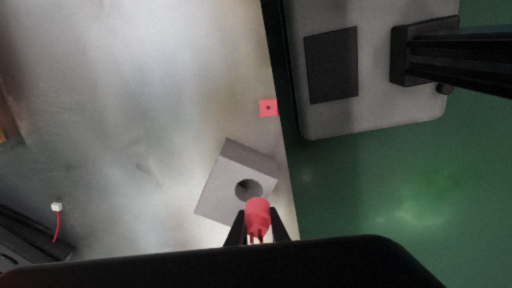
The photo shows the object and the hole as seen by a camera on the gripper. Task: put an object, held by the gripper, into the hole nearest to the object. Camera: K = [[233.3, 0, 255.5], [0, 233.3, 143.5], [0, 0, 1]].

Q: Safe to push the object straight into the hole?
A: No. Swing the object's back end 4° closer to the camera, pivoting on its leading end. Move the object 6.9 mm left and 3.8 mm farther from the camera. Then guide it straight in.
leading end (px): (257, 206)
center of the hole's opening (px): (248, 191)
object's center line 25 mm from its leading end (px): (258, 236)
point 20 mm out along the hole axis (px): (247, 208)
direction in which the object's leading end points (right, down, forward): [-0.01, -0.46, 0.89]
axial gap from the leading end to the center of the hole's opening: 22.1 mm
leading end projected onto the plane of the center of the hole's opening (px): (258, 187)
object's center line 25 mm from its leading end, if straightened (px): (256, 234)
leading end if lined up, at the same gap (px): (247, 210)
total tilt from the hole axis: 4°
